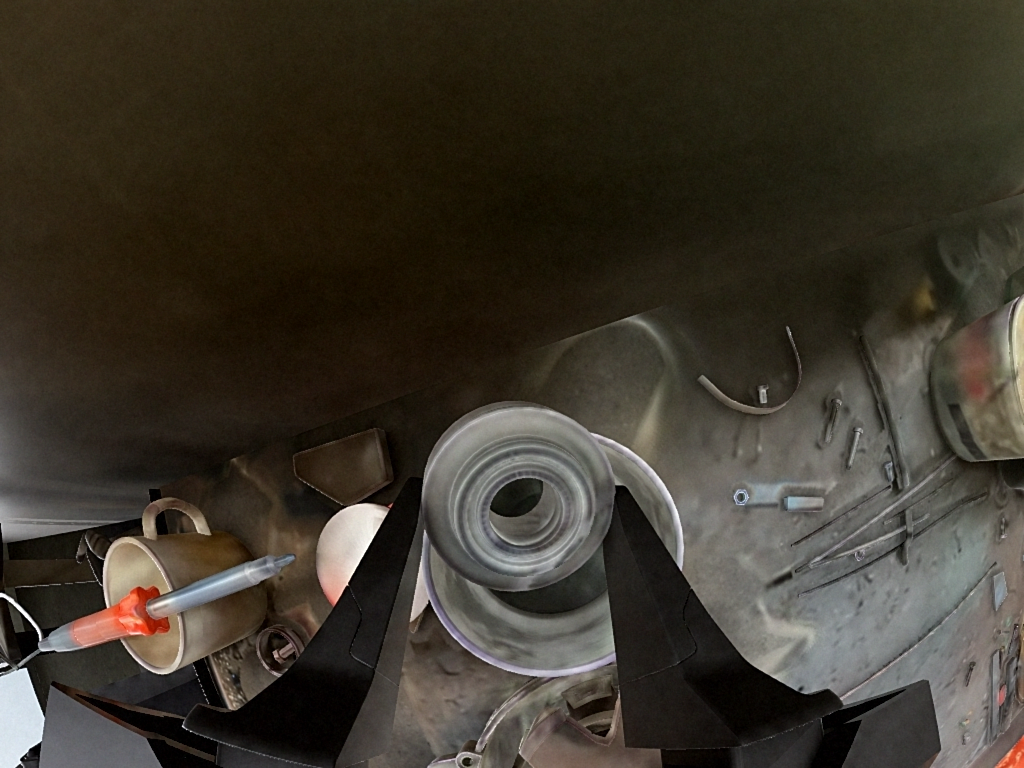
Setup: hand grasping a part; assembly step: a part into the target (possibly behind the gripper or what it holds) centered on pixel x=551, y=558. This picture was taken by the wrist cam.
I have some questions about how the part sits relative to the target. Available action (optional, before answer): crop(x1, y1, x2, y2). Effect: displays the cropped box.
crop(170, 188, 750, 768)
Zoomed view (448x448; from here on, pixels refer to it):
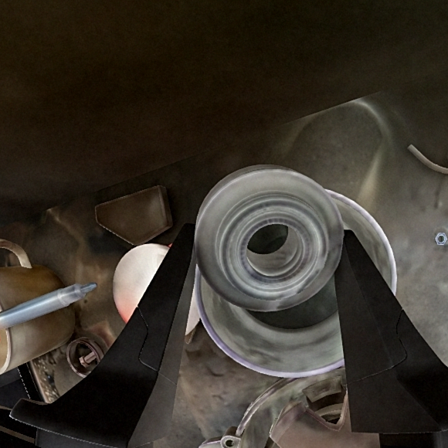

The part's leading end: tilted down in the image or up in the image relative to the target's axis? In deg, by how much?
Up, 16°

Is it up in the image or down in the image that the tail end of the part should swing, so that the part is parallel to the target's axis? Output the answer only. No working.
Up

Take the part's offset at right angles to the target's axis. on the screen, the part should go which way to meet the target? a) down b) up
a

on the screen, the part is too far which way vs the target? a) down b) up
b

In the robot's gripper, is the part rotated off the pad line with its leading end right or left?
Left

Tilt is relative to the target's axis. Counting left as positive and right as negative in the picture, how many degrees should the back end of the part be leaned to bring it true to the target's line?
13°

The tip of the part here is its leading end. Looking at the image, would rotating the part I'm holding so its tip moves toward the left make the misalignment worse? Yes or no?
Yes

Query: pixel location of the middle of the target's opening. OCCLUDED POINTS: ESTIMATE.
x=294, y=286

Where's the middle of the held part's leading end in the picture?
x=264, y=232

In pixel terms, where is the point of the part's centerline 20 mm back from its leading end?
x=274, y=250

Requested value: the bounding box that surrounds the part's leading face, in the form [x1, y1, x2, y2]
[195, 164, 329, 292]

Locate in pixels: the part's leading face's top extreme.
x=267, y=163

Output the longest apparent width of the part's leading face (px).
136 px

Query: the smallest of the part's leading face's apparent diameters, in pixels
127 px

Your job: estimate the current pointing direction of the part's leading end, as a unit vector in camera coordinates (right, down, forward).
[-0.14, -0.05, 0.99]

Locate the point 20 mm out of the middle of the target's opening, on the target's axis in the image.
x=294, y=295

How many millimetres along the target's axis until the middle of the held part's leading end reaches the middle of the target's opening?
Unclear from nearly end-on: roughly 17 to 33 mm. A look from the side would help.

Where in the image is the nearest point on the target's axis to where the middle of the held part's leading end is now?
x=294, y=295

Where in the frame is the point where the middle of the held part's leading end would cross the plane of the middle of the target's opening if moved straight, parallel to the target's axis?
x=268, y=231

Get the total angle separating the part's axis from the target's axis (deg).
21°
